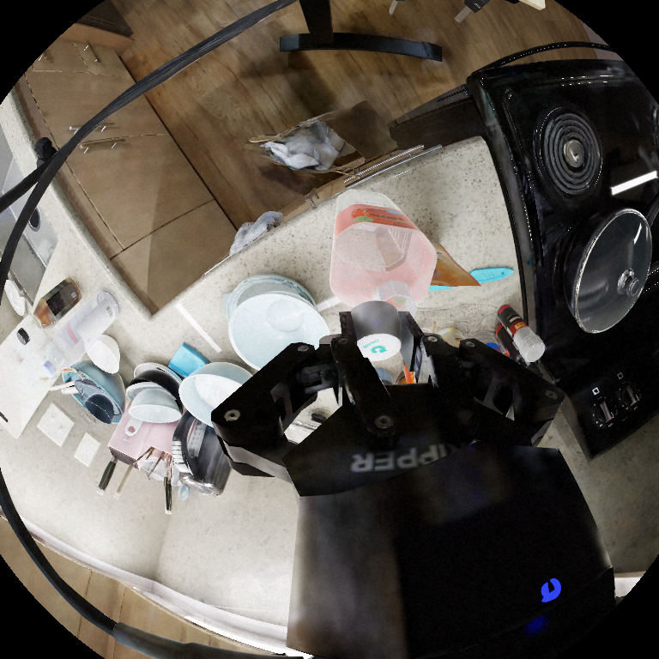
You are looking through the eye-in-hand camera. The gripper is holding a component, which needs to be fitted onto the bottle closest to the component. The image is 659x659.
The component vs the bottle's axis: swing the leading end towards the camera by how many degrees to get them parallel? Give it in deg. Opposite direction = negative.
-16

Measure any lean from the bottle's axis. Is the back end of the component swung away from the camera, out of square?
Yes

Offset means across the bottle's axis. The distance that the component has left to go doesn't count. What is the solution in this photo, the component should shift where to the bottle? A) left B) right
B

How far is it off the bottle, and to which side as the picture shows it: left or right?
16.1 mm to the left

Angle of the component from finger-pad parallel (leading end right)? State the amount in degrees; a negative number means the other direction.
0

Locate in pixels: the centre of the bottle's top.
(397, 311)

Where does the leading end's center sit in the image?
(372, 318)

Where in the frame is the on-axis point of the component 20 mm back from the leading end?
(376, 343)

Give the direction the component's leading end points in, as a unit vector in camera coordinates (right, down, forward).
[-0.01, -0.79, 0.61]

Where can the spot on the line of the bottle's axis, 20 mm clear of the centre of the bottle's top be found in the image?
(402, 330)

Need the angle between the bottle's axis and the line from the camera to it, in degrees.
35°

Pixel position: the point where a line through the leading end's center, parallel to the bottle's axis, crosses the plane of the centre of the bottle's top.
(372, 313)

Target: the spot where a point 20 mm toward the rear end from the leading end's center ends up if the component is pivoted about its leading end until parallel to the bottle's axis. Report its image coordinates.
(376, 337)
